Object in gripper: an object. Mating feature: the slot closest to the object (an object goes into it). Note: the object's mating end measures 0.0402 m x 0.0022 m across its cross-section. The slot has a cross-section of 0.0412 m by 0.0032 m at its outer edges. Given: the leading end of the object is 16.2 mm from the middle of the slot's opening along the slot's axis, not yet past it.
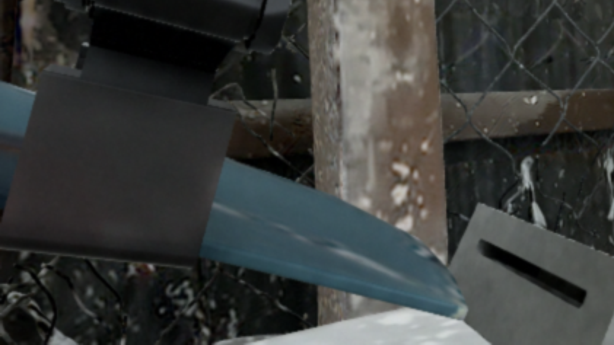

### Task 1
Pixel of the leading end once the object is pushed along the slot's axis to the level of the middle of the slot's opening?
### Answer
(516, 301)
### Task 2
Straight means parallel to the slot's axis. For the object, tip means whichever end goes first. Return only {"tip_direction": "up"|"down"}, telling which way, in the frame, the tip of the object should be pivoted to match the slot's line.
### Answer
{"tip_direction": "down"}
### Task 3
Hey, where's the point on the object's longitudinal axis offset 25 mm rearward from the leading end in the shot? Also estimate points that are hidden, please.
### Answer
(313, 226)
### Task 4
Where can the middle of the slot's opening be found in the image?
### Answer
(522, 268)
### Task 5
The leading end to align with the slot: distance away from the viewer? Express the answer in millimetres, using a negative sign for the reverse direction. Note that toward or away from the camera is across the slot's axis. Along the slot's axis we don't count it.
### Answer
2.1
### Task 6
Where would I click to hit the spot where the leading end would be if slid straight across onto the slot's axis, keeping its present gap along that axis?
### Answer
(452, 235)
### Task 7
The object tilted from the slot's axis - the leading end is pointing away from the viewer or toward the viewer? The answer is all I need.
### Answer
away
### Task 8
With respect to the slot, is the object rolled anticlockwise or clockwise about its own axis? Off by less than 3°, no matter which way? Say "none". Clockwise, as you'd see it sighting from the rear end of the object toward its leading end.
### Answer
clockwise
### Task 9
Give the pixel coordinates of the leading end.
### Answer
(443, 269)
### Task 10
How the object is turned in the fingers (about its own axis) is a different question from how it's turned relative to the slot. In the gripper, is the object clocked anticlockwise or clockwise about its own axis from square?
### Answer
clockwise
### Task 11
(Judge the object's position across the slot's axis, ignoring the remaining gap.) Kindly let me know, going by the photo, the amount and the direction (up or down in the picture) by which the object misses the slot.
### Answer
Down, 6.0 mm
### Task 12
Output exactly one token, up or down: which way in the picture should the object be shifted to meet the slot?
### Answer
up
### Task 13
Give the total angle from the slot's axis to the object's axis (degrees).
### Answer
5
